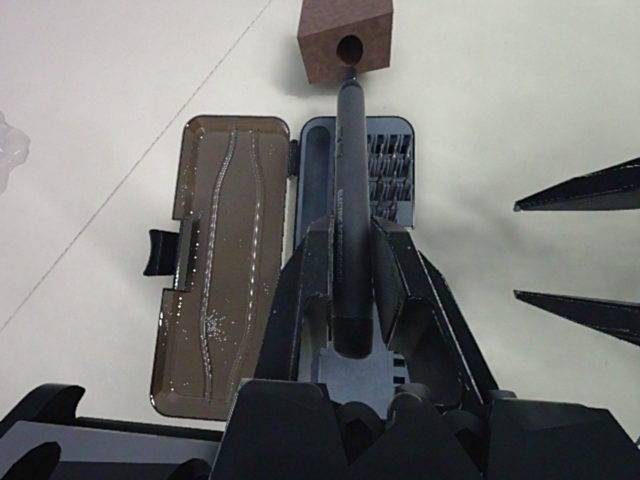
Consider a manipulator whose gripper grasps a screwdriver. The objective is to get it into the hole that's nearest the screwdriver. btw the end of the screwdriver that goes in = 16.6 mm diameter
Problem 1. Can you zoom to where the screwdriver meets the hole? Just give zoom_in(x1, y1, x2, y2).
zoom_in(280, 10, 420, 150)
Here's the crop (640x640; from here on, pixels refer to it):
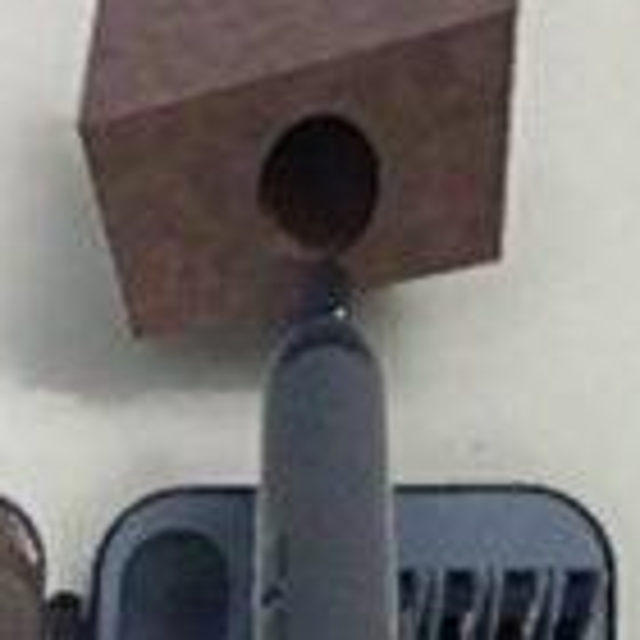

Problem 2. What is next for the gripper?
Move the screwdriver 1 mm left and 2 mm closer to the camera. Then guide it straight in.

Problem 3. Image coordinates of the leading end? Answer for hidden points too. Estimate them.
(322, 287)

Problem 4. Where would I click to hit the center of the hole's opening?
(318, 192)

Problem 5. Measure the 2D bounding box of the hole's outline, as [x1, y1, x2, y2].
[257, 113, 380, 263]

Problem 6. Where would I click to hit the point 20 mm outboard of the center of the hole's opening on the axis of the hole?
(316, 285)

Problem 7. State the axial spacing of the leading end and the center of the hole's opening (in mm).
18 mm

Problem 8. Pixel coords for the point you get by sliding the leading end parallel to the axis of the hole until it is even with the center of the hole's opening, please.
(324, 206)
